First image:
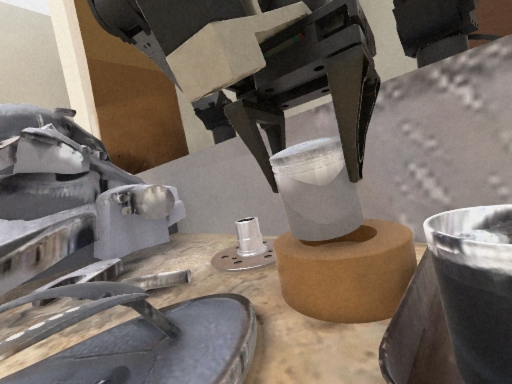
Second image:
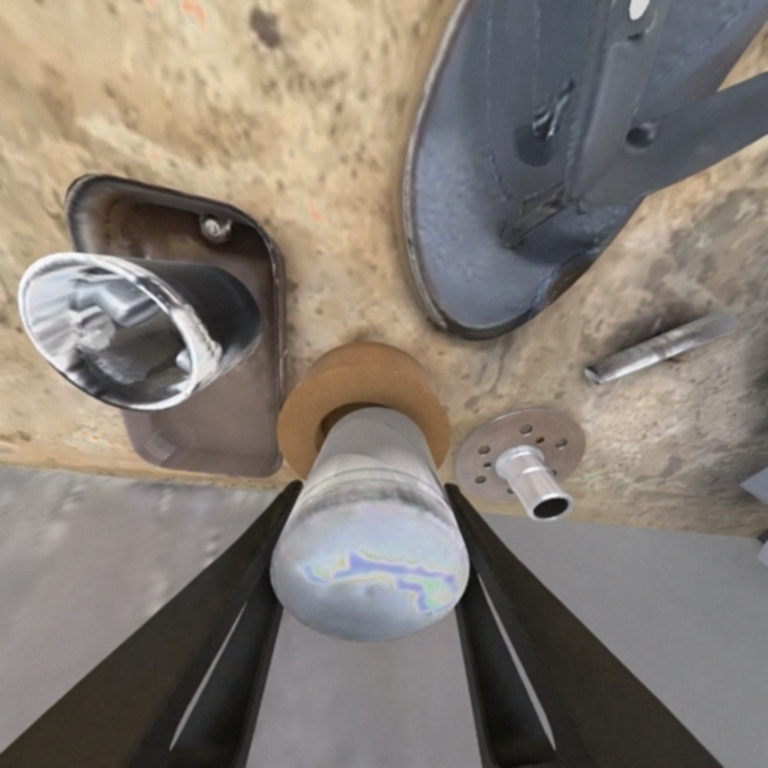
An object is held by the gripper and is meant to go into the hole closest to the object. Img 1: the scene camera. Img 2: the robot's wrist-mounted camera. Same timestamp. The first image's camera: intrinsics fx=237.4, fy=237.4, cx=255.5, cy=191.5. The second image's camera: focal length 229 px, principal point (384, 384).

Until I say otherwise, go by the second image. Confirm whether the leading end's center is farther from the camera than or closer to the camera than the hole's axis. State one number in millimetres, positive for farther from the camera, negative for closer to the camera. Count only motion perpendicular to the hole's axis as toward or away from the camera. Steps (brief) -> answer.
The second image: leading end at (375, 456), hole at (364, 445)
The first image: leading end at (325, 223), hole at (336, 234)
Let g be the gap along the axis, d the offset away from the second image's camera, and s the offset to the right in the second image
s ≈ 6.7 mm
In the second image it looks 5.6 mm out along the axis: 0.68 g + 0.73 d - 0.03 s = 5.6
In the first image it looks 9.6 mm out along the axis: 0.96 g + 0.26 d + 0.1 s = 9.6
Solving: g = 9.6 mm, d = -1.0 mm
Final answer: -1.0

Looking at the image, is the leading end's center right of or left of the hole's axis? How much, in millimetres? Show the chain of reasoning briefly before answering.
Leading end at (375, 456), hole at (364, 445)
Gap along the axis ≈ 9.6 mm
Pushed straight in, it lands at (376, 444)
Its miss has a component of 11.4 px right
Scale that way ≈ 1.7 px/mm
Offset = 11.4 / 1.7 = 6.7 mm
Final answer: 6.7 mm right

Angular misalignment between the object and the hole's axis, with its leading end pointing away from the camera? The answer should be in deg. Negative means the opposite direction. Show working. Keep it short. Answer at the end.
If it were straight, the object would be seen about 45° from end-on
It's seen about 35° from end-on
Its back end leans 45 - 35 = 10° closer to the camera, so its leading end points farther from the camera
Final answer: 10

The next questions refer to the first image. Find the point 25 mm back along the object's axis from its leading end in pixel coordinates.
(318, 193)

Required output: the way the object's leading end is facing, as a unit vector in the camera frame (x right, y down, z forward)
[0.29, 0.94, 0.20]

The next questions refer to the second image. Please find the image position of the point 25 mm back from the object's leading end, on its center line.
(375, 490)

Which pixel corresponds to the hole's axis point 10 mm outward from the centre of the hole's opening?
(363, 458)

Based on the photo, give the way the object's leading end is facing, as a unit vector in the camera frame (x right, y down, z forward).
[-0.02, -0.30, 0.95]

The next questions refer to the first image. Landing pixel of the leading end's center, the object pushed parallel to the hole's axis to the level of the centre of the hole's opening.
(327, 234)
